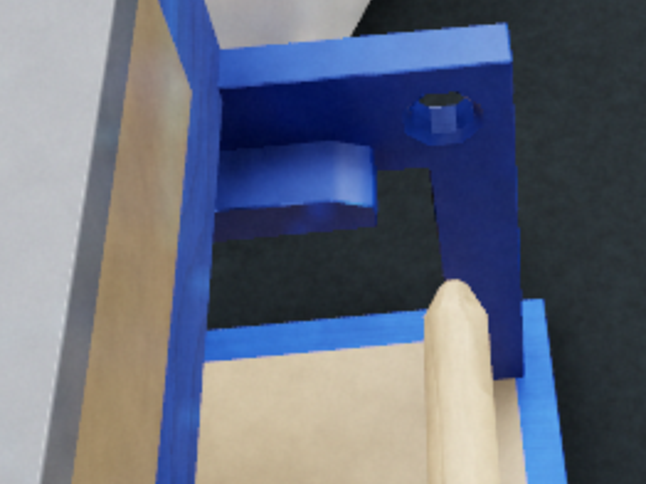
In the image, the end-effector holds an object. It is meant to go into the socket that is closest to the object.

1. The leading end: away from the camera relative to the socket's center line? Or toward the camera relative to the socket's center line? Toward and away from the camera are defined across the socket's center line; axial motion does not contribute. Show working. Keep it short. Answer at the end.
Leading end at [453, 287], socket at [442, 118]
Gap along the axis ≈ 33.2 mm
Pushed straight in, it lands at [438, 92]
Its miss has a component of 27.0 px toward the camera
Scale that way ≈ 4.36 px/mm
Offset = 27.0 / 4.36 = 6.2 mm
So: Toward
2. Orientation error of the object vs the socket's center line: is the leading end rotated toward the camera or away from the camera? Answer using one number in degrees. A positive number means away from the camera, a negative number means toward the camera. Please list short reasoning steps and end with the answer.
Leading end at [453, 287]
20 mm back along its center line: [461, 420]
If it were straight, that would be at [464, 431]
The difference has a component of 9.5 px toward the camera
At about 3.62 px/mm, that's 9.5 / 3.62 = 2.6 mm
Its back end leans asin(2.6 / 20) = 7° that way, so its leading end points away from the camera
So: 7
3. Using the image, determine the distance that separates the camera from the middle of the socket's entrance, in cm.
17.7 cm
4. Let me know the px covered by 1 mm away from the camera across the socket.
4.2
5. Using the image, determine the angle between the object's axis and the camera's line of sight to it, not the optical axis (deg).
51
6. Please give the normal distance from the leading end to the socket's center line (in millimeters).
6.2
